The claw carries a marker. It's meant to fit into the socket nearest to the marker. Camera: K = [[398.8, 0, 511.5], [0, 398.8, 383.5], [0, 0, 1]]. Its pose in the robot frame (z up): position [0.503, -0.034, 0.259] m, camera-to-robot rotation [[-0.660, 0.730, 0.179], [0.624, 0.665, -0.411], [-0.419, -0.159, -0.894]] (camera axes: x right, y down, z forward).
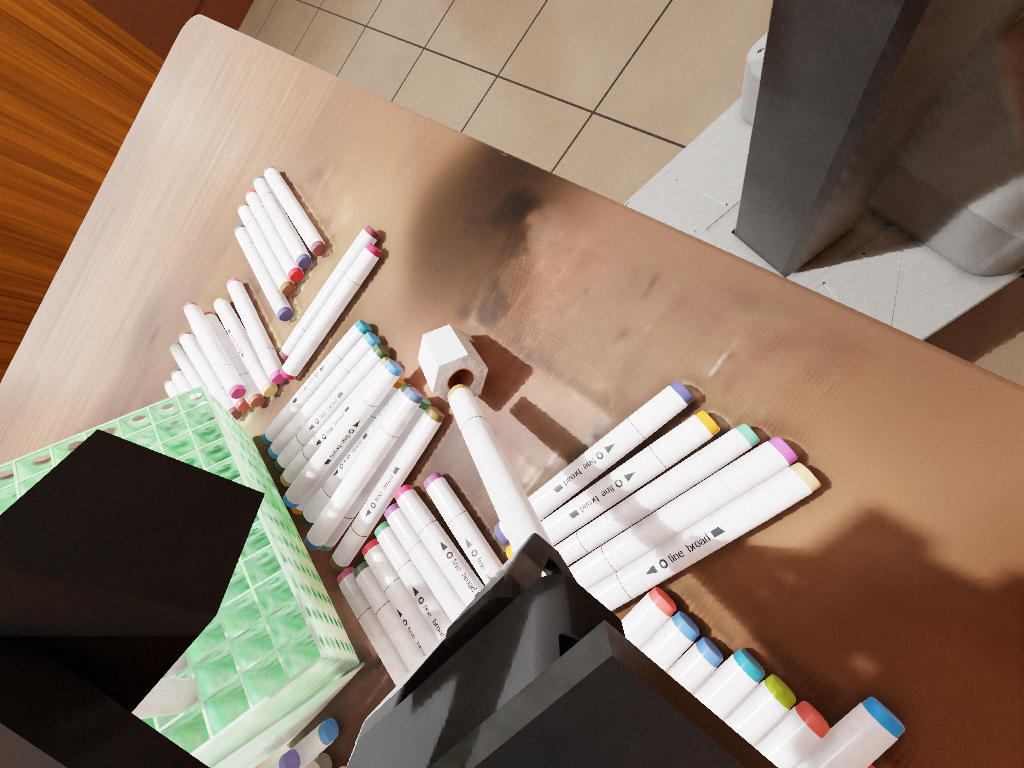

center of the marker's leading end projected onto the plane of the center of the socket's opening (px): [455, 388]

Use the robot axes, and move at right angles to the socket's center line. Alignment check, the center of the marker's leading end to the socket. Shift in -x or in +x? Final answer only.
-x

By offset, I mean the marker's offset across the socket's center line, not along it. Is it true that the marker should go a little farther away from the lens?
No

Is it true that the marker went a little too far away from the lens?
Yes
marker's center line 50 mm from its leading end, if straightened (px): [482, 441]

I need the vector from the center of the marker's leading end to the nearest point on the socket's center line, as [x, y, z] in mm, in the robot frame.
[-6.4, -0.3, 0.7]

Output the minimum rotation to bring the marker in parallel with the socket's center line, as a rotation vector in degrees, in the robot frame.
[0, 0, 1]

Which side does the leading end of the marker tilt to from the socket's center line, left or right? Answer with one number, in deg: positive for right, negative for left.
+1

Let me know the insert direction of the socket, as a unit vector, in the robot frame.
[0.00, -0.90, -0.43]
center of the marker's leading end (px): [457, 392]
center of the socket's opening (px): [460, 380]
